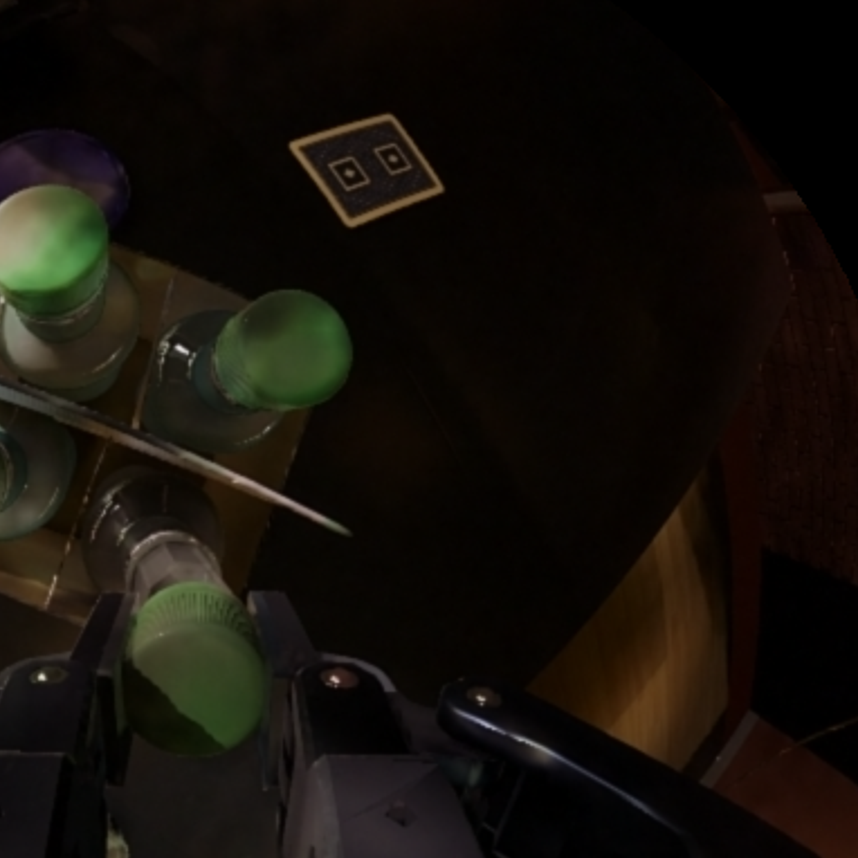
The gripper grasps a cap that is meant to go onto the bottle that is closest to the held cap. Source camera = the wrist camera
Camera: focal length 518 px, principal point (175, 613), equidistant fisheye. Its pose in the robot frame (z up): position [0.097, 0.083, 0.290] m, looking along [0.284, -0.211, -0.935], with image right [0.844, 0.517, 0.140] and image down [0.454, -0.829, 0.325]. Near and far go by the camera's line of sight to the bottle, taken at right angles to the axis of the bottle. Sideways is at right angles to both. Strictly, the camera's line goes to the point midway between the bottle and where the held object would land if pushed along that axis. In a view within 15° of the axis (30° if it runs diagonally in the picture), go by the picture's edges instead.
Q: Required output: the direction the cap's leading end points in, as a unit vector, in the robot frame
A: [0.14, 0.10, -0.99]

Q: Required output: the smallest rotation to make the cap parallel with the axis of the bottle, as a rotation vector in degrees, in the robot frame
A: [-6, 8, 0]

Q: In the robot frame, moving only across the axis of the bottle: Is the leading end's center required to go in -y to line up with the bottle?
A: no

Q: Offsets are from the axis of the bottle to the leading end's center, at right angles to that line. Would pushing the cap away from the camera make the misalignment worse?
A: Yes

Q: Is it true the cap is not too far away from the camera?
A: No

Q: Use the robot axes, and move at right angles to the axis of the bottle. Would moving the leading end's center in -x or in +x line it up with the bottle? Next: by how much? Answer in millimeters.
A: 2.4 mm -x

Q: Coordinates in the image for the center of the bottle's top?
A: (186, 607)

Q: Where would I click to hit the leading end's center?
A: (194, 641)

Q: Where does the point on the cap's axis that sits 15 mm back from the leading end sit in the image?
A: (194, 675)

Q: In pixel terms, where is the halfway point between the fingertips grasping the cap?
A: (194, 636)

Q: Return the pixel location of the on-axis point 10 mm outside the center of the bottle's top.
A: (194, 623)

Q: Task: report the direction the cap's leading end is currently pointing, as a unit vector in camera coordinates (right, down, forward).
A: [0.03, -0.34, 0.94]

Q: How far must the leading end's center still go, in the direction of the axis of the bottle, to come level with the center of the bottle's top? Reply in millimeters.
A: 8.8 mm

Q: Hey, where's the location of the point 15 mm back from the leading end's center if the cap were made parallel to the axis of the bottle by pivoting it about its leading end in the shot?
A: (209, 673)

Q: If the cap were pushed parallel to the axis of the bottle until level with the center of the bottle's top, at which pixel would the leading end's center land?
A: (187, 626)
